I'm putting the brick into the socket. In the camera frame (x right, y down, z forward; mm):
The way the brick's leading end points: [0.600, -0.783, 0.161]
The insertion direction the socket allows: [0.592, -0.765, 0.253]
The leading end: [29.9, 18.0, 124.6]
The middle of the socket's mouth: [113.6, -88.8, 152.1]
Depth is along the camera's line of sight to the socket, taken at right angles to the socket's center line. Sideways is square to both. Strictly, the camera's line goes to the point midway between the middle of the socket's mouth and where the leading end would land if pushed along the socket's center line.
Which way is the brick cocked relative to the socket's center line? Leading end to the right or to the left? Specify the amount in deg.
right, 1°
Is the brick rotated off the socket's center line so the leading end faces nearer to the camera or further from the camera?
nearer
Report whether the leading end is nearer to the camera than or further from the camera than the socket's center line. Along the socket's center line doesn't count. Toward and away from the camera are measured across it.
further
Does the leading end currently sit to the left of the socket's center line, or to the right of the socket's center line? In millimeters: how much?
left, 3.1 mm
